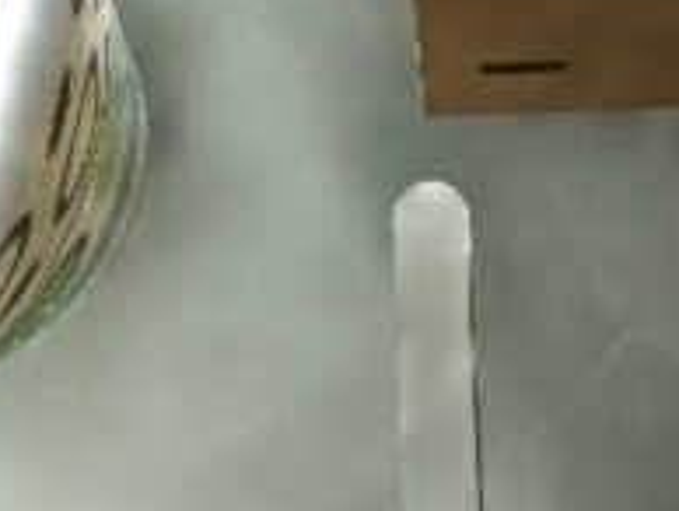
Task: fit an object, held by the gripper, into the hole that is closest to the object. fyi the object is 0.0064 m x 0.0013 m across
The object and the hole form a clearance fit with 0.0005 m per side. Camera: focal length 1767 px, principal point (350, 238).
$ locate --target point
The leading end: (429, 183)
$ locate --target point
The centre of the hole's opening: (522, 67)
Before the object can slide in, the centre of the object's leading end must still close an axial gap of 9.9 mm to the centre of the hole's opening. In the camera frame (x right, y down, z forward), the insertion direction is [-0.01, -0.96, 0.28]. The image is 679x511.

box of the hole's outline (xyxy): [478, 60, 566, 74]
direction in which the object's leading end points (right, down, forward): [-0.03, -0.96, 0.29]
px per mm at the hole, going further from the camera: 4.4
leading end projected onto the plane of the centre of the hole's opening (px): (426, 72)
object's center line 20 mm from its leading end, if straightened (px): (435, 419)

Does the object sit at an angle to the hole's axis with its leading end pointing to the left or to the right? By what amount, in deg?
left, 1 degree

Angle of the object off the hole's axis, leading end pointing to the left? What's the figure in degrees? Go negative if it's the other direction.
+1

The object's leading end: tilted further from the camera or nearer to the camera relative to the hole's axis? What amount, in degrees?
further, 1 degree

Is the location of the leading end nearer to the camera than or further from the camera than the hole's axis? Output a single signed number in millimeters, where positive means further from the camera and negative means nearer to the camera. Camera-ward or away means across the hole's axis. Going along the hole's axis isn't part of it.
0

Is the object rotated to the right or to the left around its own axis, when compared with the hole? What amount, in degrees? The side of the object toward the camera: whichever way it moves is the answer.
left, 16 degrees
